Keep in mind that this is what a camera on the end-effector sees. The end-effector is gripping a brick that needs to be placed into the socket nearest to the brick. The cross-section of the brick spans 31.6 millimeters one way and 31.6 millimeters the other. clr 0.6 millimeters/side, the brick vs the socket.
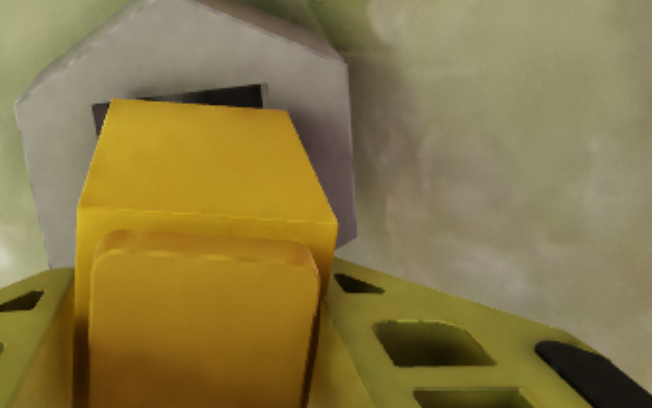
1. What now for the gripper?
Twist the brick 12° counterclockwise, as seen from its rear end. Then guide it straight in.
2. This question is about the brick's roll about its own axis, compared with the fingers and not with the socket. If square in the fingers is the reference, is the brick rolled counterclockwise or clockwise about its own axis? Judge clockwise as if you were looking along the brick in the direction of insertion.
clockwise
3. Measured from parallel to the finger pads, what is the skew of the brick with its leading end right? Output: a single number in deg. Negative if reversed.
0
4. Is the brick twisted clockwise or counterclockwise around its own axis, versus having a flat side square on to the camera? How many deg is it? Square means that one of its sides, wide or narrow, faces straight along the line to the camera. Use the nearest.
7° clockwise
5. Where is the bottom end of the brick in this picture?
(192, 183)
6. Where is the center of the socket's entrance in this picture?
(190, 174)
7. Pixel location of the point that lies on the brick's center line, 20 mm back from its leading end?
(194, 243)
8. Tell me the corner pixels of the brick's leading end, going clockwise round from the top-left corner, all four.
(111, 97), (287, 110), (266, 261), (104, 251)
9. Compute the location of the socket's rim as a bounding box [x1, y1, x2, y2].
[91, 82, 283, 258]
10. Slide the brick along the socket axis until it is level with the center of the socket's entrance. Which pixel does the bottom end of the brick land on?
(192, 175)
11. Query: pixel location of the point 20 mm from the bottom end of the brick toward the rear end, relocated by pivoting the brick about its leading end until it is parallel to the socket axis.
(193, 241)
